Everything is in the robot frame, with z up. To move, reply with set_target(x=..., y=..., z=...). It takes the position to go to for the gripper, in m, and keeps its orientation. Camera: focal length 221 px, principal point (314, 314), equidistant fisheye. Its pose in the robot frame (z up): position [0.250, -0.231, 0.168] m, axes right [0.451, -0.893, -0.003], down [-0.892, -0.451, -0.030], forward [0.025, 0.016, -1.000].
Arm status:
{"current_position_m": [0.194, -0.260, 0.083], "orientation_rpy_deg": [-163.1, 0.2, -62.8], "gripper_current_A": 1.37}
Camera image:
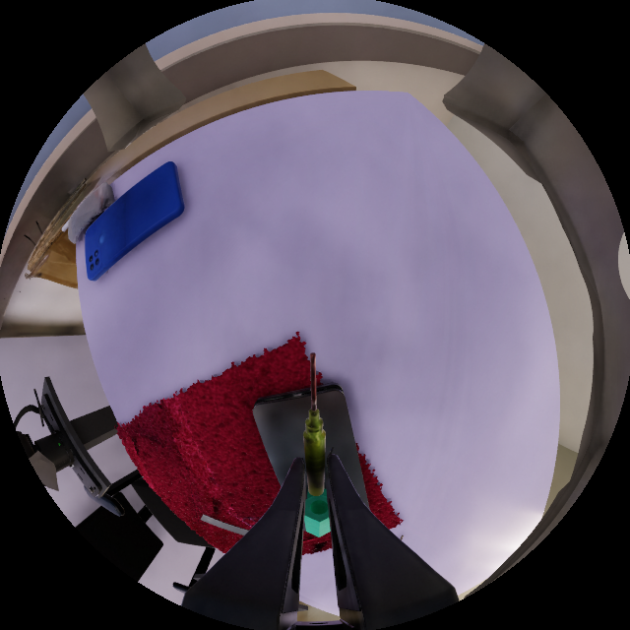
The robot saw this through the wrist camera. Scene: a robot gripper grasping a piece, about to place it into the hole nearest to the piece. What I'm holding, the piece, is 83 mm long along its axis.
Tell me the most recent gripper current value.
1.37 A

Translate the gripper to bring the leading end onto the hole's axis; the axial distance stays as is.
set_target(x=0.194, y=-0.262, z=0.085)
